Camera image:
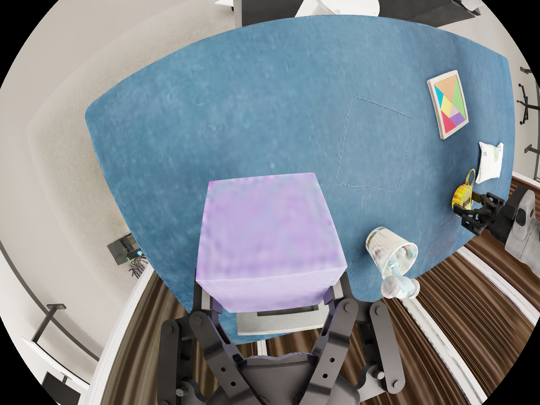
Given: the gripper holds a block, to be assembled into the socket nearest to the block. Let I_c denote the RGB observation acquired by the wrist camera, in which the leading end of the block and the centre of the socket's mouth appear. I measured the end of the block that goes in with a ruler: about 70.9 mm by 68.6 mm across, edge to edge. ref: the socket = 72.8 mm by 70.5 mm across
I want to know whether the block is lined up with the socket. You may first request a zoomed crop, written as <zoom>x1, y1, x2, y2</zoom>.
<zoom>170, 190, 380, 400</zoom>
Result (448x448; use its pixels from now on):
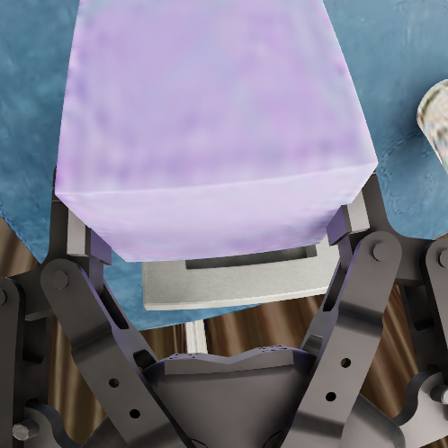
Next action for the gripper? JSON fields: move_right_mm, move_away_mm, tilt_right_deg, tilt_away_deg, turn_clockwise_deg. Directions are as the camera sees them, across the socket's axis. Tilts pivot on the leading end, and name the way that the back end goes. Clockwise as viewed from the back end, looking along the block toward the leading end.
{"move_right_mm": 18.7, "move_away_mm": 20.8, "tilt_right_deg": 7, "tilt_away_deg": 3, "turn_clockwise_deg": 0}
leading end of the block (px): (215, 172)
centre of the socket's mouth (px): (246, 205)
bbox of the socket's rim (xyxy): [178, 147, 317, 269]
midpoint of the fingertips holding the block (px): (209, 138)
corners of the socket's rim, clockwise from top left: (178, 153), (296, 147), (317, 256), (185, 269)
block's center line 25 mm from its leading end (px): (212, 144)
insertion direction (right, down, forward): [-0.08, 0.67, 0.73]
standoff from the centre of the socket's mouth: 79.2 mm
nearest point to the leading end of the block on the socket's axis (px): (274, 143)
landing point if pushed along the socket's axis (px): (202, 227)
